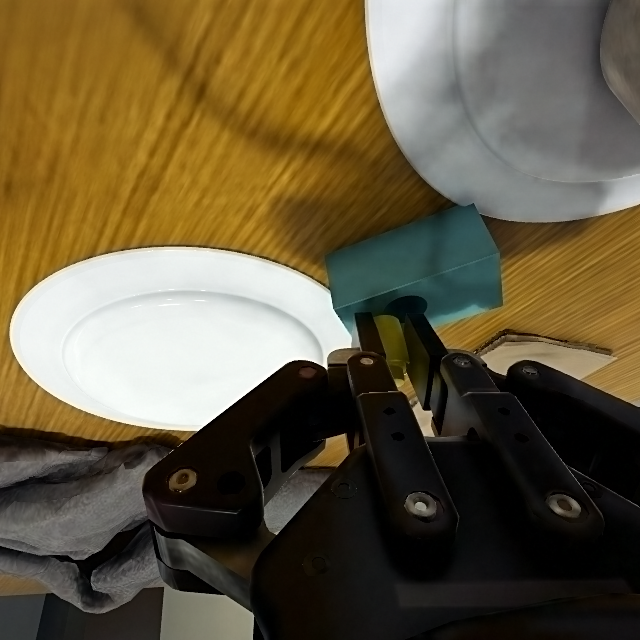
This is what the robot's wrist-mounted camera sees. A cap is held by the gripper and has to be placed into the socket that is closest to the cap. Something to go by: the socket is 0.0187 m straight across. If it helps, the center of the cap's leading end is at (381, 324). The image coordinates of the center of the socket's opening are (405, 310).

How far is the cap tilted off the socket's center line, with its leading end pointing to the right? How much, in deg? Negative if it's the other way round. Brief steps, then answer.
Leading end at (381, 324)
10 mm back along its center line: (385, 345)
If it were straight, that would be at (386, 344)
The difference has a component of 1.3 px to the left
At about 2.47 px/mm, that's 1.3 / 2.47 = 0.5 mm
Its rear end leans asin(0.5 / 10) = 3° that way, so its leading end points to the right
=> 3

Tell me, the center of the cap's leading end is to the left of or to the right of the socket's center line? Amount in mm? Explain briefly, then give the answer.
Leading end at (381, 324), socket at (405, 310)
Gap along the axis ≈ 2.8 mm
Pushed straight in, it lands at (379, 319)
Its miss has a component of 26.9 px to the left
Scale that way ≈ 2.4 px/mm
Offset = 26.9 / 2.4 = 11.2 mm
=> left, 11.2 mm

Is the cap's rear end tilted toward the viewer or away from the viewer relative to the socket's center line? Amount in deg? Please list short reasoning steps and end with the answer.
If it were straight, the cap would be seen about 56° from end-on
It's seen about 59° from end-on
Its rear end leans 59 - 56 = 3° away from the viewer, so its leading end points toward the viewer
=> away, 3°

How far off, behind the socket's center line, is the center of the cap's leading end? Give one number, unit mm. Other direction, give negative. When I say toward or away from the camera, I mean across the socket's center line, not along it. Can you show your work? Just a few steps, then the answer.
Leading end at (381, 324), socket at (405, 310)
Gap along the axis ≈ 2.8 mm
Pushed straight in, it lands at (379, 319)
Its miss has a component of 2.4 px away from the viewer
Scale that way ≈ 1.37 px/mm
Offset = 2.4 / 1.37 = 1.8 mm
=> 1.8

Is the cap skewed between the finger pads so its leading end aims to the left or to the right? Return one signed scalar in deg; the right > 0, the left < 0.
-4

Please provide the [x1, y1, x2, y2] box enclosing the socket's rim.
[383, 295, 427, 323]

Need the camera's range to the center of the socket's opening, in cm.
17.8 cm

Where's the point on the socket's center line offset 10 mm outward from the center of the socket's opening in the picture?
(411, 329)
